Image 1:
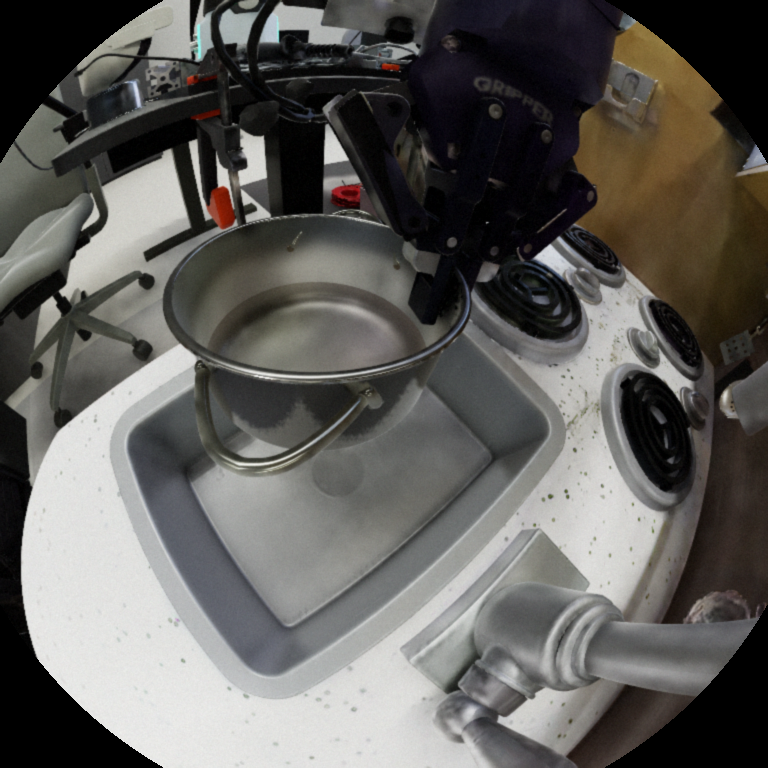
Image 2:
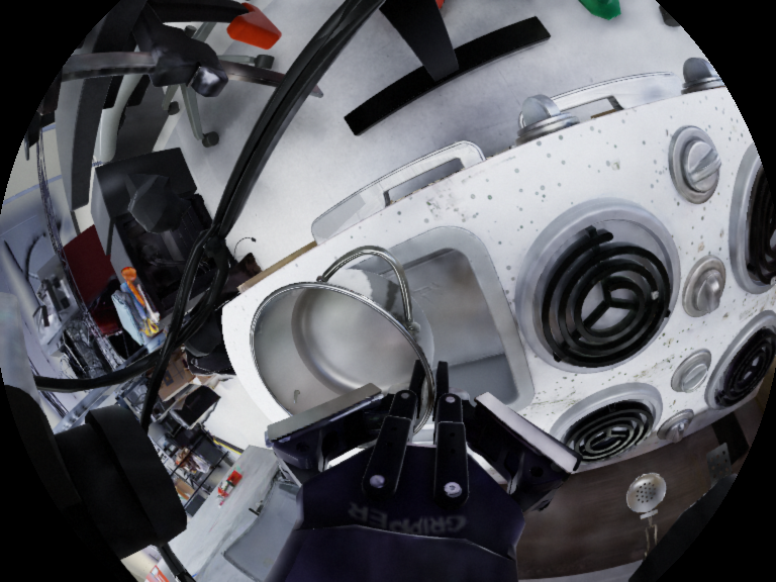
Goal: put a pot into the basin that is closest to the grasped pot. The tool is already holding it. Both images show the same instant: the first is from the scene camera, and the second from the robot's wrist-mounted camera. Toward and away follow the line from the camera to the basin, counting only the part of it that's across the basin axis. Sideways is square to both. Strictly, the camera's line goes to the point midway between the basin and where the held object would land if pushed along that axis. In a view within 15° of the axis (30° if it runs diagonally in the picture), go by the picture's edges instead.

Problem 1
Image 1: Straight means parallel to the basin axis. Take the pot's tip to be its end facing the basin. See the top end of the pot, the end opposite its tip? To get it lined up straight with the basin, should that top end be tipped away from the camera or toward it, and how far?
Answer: Toward the camera, 9 degrees.

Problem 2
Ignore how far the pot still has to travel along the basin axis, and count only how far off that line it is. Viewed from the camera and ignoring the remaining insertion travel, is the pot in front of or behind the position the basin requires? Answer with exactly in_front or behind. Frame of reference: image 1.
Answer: behind

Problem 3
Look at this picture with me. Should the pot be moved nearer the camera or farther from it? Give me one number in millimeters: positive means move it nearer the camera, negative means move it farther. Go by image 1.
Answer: +41.2 mm

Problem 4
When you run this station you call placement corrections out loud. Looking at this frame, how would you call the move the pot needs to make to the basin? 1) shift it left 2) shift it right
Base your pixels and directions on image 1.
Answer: 2

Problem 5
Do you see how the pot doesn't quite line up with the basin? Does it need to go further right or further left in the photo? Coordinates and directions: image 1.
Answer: It needs to go further right.

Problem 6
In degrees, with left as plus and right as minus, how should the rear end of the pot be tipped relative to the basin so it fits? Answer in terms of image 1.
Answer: +3°

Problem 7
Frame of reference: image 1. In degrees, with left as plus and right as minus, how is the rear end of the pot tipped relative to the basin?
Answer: -3°
